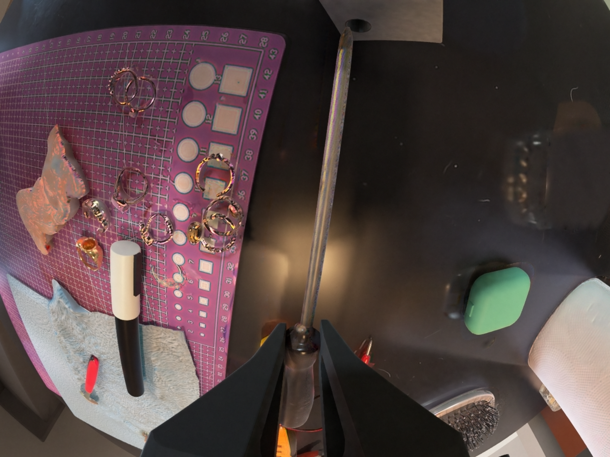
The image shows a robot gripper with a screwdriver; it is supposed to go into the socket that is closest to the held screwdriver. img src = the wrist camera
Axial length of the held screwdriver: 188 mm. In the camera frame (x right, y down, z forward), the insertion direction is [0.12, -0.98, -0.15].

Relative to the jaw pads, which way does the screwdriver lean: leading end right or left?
Right
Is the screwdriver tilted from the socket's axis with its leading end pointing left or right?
Right
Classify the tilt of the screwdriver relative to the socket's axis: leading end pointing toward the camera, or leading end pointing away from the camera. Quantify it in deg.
Toward, 13 degrees
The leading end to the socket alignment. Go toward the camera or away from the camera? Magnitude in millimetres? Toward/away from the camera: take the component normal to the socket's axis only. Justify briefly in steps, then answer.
Leading end at (348, 27), socket at (358, 25)
Gap along the axis ≈ 4.8 mm
Pushed straight in, it lands at (349, 14)
Its miss has a component of 9.9 px toward the camera
Scale that way ≈ 1.79 px/mm
Offset = 9.9 / 1.79 = 5.5 mm
Answer: Away, 5.5 mm
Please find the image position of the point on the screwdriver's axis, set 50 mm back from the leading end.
(324, 190)
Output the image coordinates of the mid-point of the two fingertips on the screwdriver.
(303, 332)
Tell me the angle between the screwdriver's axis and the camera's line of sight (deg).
68 degrees
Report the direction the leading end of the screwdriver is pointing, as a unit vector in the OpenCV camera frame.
[0.13, -0.92, -0.38]
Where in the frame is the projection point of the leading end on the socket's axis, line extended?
(357, 37)
